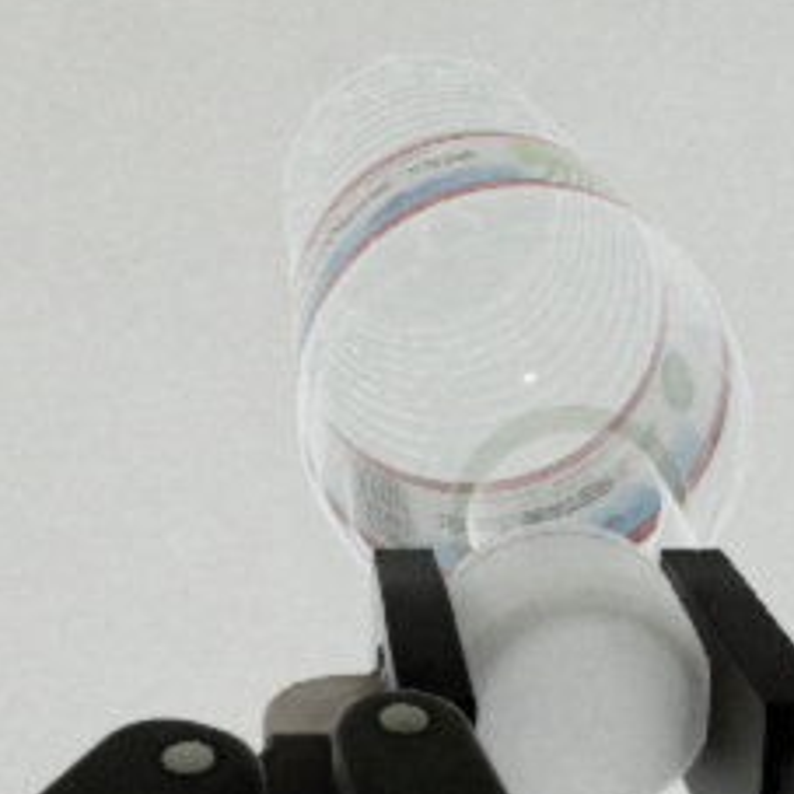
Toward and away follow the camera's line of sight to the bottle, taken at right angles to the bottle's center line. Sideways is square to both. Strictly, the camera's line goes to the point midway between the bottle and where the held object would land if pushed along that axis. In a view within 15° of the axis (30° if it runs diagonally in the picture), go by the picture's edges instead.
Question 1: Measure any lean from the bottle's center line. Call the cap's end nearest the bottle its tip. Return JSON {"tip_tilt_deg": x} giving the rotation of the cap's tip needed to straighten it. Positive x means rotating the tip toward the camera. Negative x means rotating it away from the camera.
{"tip_tilt_deg": 3}

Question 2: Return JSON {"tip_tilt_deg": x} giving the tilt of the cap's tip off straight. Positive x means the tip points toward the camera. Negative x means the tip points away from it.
{"tip_tilt_deg": -3}

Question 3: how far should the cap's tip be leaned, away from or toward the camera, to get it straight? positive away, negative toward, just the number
-3°

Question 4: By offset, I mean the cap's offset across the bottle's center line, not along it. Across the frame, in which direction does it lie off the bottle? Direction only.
left

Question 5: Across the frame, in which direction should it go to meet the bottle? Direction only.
right

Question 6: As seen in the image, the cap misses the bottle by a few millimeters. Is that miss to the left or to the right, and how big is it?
To the left, 6.9 mm

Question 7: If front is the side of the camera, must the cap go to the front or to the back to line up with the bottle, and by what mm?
To the front, 2.6 mm.

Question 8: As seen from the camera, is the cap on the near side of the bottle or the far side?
far
